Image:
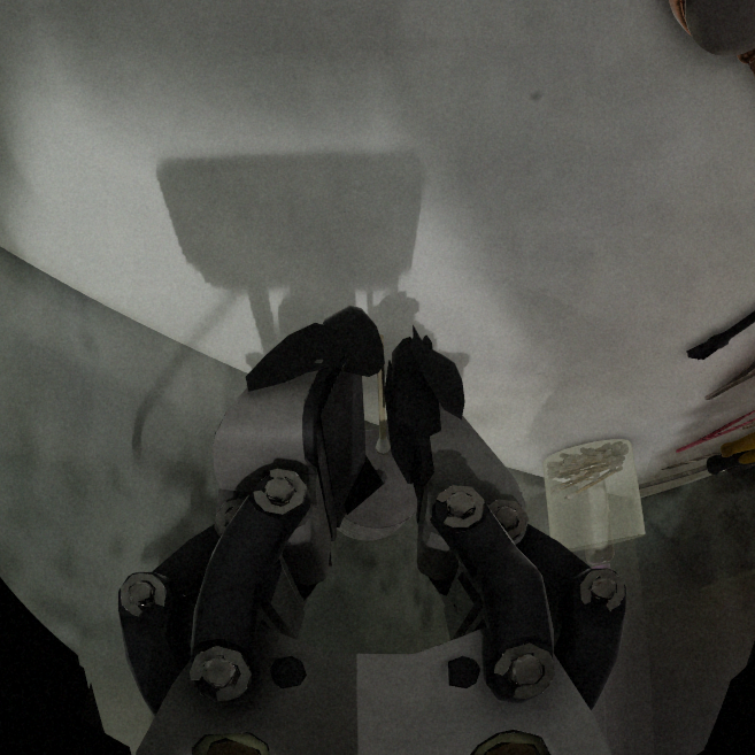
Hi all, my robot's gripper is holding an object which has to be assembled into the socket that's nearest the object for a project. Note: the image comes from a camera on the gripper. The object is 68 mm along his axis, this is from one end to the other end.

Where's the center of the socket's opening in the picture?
[377, 477]
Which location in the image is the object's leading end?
[383, 453]
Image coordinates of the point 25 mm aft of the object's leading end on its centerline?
[382, 420]
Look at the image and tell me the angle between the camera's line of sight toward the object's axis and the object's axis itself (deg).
24
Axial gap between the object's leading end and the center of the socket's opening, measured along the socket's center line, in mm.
Hard to tell when looking along the axis: roughly 8 to 30 mm. A side view would help.
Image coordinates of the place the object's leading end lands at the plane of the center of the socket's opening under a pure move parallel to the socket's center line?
[378, 465]
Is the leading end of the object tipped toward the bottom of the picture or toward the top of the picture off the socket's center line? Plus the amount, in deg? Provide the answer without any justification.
10° down
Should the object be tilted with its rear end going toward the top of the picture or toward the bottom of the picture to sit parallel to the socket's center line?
down
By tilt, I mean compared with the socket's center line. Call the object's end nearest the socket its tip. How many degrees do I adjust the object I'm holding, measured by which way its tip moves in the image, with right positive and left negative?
-6°
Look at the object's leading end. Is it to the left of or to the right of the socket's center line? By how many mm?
0.4 mm right
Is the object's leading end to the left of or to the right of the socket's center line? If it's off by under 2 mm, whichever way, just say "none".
none
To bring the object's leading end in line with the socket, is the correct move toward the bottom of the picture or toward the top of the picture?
down
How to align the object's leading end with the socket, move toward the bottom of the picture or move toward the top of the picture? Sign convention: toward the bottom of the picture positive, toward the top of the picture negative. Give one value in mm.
4.9
